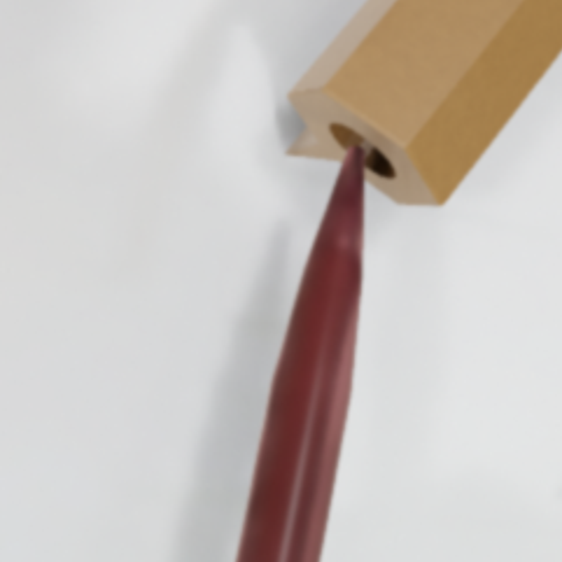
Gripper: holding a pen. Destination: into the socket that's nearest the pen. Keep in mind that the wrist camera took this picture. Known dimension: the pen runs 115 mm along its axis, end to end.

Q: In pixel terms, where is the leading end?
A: (357, 144)
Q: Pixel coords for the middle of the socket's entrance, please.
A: (362, 151)
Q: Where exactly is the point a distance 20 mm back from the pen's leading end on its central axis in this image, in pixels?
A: (327, 305)
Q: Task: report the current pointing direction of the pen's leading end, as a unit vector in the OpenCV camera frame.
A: [0.19, -0.94, 0.27]
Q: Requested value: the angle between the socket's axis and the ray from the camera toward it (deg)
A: 74
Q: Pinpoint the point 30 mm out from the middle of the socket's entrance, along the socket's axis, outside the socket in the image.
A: (210, 338)
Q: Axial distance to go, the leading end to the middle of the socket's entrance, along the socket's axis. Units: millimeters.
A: 2 mm
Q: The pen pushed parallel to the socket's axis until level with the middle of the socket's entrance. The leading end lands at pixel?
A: (365, 135)
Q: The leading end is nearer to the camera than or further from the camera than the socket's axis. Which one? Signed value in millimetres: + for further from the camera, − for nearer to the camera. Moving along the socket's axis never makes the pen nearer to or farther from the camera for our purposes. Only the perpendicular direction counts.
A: -6
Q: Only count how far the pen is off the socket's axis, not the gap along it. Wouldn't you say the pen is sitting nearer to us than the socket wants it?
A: Yes
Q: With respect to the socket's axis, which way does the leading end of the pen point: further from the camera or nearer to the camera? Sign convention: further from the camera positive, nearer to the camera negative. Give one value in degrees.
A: 6
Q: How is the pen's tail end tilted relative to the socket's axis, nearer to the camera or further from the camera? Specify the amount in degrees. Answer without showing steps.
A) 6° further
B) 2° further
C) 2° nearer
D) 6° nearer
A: D
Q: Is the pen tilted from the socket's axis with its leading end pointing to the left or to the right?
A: left
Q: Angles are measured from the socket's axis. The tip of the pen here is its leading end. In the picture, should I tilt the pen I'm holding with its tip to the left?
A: No
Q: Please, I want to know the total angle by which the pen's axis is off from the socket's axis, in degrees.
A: 27
